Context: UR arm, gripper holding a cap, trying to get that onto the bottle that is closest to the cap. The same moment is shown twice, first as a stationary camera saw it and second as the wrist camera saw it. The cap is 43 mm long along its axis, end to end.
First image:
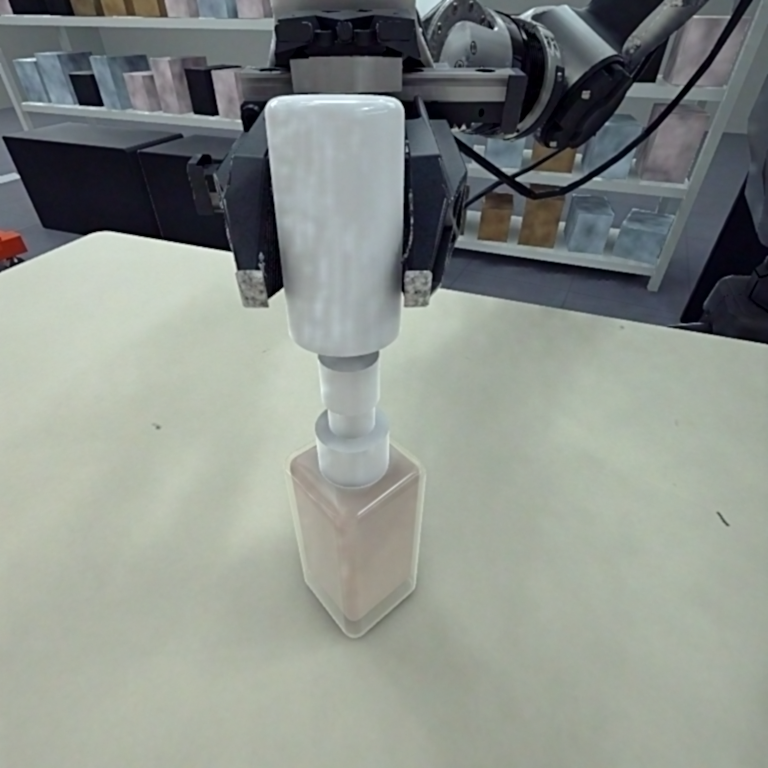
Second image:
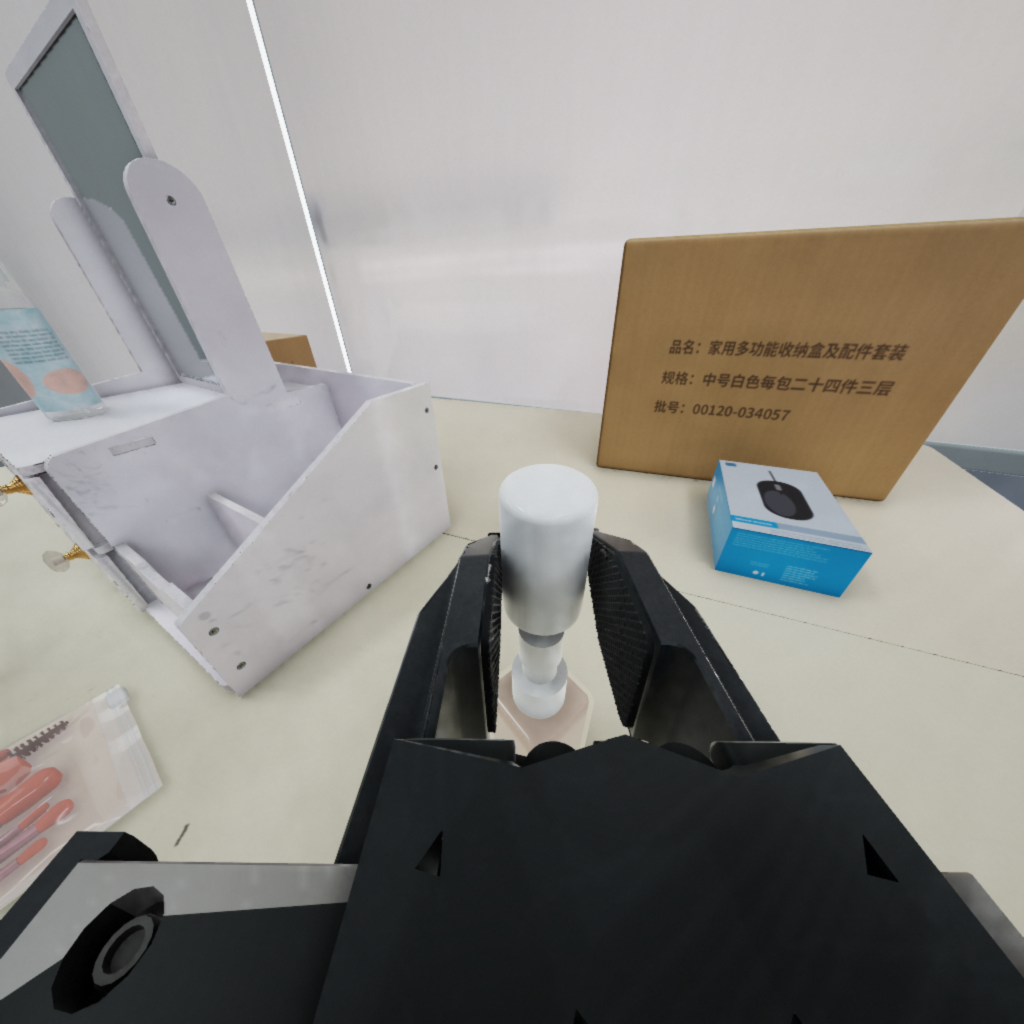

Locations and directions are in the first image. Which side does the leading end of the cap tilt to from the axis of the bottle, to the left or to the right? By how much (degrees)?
0°

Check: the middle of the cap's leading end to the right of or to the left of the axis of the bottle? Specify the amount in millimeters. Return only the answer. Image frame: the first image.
0.4 mm left

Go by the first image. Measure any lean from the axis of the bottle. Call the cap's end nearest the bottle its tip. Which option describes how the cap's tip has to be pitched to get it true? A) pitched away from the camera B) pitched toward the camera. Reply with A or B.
A

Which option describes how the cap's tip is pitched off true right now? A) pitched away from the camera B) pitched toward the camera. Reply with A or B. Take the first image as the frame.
B

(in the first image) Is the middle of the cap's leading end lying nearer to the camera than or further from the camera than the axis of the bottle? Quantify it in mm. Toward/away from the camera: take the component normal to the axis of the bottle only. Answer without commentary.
3.0 mm nearer

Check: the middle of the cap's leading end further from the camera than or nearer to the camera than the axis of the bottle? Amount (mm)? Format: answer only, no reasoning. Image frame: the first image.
3.0 mm nearer
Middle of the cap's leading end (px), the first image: (345, 328)
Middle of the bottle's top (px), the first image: (348, 350)
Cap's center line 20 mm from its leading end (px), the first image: (341, 235)
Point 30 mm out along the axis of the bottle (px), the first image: (342, 221)
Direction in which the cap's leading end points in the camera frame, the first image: [-0.01, 0.83, 0.56]
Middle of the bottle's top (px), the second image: (541, 625)
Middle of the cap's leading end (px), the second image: (542, 601)
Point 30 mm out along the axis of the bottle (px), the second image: (544, 552)
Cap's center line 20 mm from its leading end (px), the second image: (544, 555)
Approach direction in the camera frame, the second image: [0.02, 0.83, 0.56]
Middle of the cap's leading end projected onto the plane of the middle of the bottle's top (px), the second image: (541, 617)
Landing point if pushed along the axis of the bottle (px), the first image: (347, 358)
